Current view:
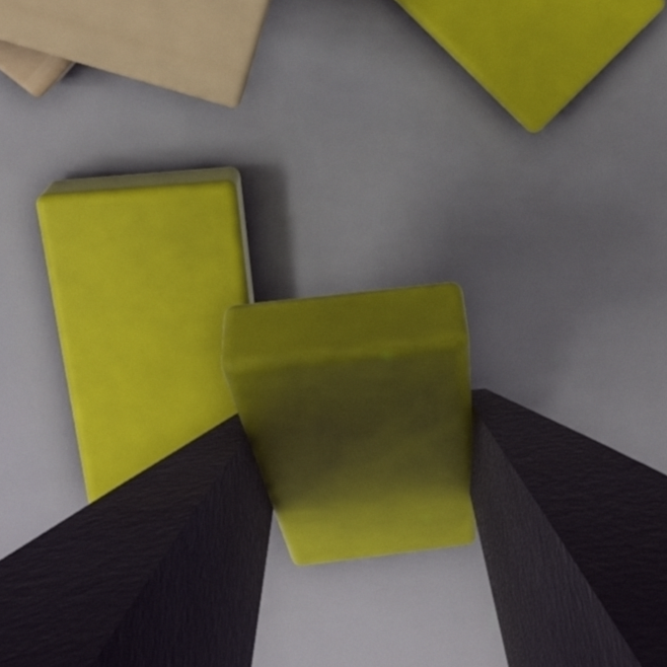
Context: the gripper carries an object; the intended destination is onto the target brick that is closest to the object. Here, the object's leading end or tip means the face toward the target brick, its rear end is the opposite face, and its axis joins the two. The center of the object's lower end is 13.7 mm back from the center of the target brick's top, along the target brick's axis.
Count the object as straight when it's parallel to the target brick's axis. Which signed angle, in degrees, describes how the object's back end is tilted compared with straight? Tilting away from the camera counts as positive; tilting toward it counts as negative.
+29°

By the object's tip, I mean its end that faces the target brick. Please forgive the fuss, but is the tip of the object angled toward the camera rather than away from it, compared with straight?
Yes

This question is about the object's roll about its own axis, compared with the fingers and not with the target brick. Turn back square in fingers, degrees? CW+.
+2°

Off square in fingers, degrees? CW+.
-2°

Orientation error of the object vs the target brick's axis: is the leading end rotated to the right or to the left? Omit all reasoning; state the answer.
left

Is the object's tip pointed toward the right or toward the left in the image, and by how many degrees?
Toward the left, 4°

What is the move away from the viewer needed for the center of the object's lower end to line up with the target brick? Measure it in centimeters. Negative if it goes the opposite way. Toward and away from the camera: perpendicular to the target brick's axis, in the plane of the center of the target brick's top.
0.4

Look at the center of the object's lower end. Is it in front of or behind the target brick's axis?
in front

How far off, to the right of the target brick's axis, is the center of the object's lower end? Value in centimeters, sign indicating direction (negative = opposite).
2.3

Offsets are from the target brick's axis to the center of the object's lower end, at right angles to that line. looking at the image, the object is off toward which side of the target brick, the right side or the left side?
the right side

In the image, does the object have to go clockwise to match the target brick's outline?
Yes.

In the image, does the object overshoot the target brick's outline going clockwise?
No.

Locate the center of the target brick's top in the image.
(156, 364)

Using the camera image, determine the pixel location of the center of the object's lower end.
(365, 410)

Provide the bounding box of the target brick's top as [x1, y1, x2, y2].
[31, 186, 267, 529]

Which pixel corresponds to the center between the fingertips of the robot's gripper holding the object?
(368, 437)

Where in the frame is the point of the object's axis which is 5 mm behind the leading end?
(367, 453)

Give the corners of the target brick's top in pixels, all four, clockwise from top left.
(31, 198), (238, 186), (267, 510), (81, 529)

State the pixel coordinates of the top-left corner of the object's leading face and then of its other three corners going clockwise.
(222, 301), (461, 275), (470, 490), (293, 511)

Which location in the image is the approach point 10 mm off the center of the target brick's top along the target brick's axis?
(142, 409)

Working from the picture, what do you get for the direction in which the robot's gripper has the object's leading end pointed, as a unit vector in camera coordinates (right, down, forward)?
[-0.12, -0.72, 0.69]

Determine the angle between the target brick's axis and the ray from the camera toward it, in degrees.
28°

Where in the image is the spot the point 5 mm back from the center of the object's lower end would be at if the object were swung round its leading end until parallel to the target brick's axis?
(367, 435)

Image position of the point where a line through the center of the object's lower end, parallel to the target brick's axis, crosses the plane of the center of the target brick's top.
(359, 350)
